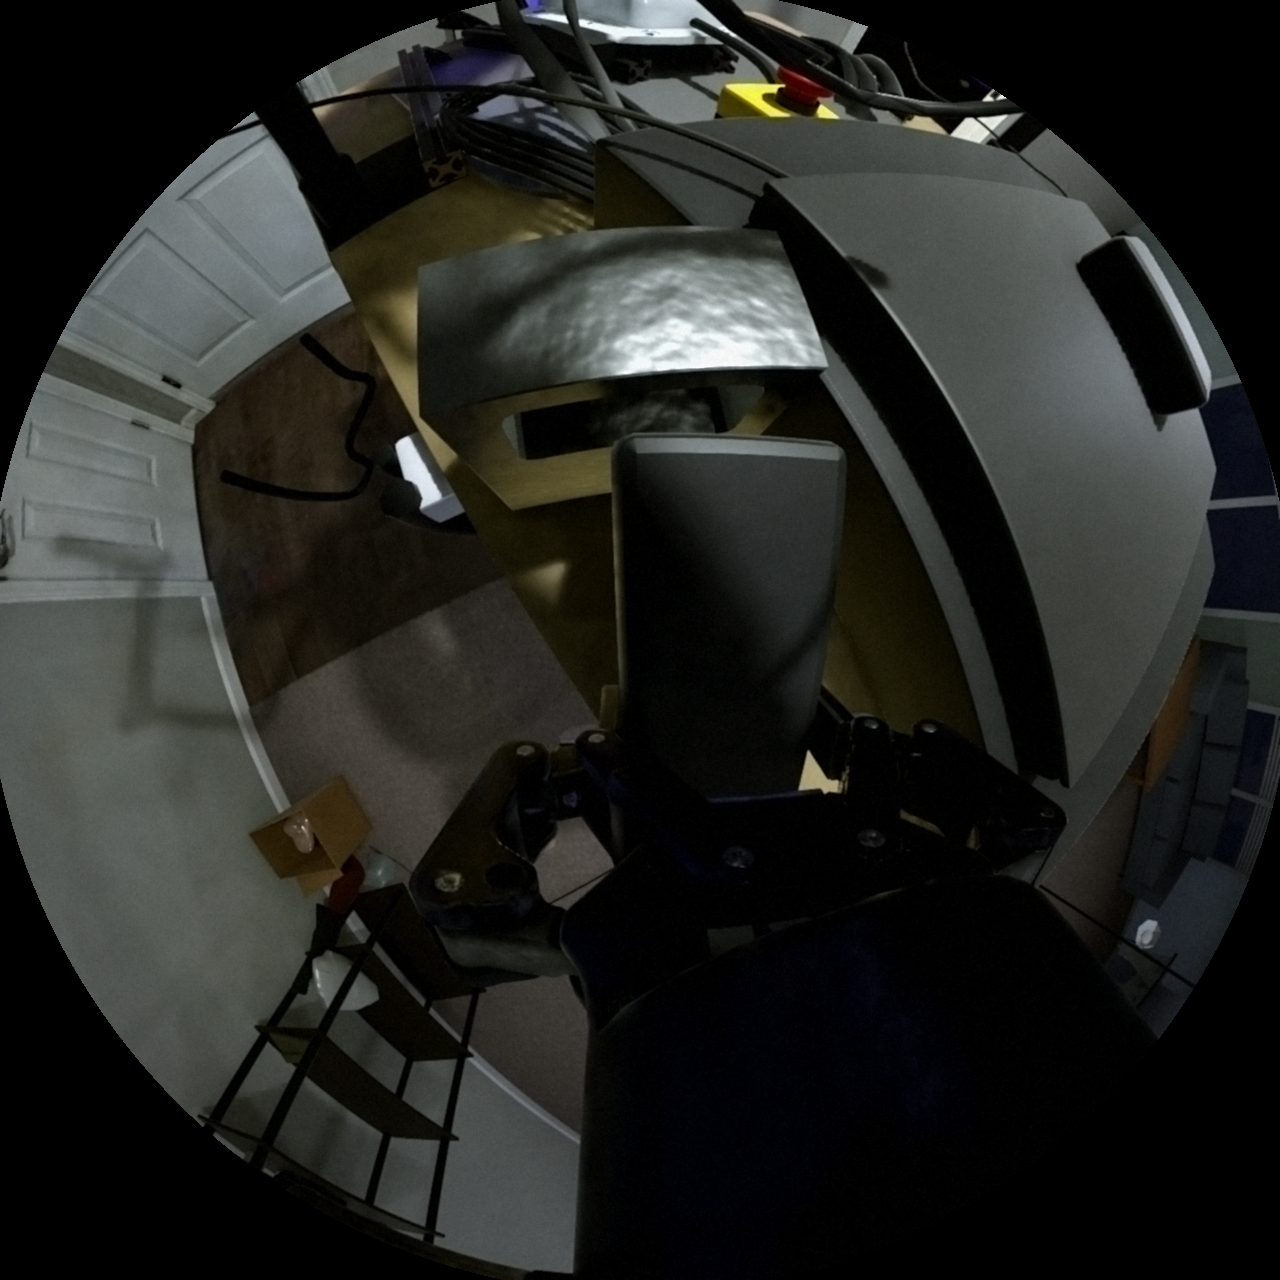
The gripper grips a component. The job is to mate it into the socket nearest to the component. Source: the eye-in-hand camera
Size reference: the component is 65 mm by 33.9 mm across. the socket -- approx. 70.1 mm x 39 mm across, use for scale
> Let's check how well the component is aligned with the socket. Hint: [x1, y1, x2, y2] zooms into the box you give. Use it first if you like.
[270, 180, 1000, 910]
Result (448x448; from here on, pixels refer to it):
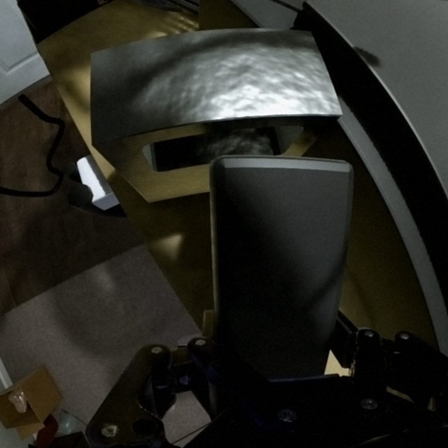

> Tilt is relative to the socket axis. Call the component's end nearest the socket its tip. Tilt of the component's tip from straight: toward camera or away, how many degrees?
Toward, 17°

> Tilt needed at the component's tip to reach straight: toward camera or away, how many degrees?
Away, 17°

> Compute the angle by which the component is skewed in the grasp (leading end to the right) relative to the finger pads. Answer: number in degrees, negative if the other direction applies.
-1

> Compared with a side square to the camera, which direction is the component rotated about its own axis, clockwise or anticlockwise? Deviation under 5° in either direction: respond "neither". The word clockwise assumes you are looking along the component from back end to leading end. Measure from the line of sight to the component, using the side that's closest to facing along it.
clockwise

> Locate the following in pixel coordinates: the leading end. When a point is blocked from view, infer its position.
(279, 156)

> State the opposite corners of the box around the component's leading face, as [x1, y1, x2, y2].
[211, 155, 354, 161]

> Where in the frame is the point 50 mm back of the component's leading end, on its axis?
(277, 257)

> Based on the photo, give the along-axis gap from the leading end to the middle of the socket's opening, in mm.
8.2 mm

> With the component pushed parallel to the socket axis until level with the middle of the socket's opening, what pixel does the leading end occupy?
(276, 141)
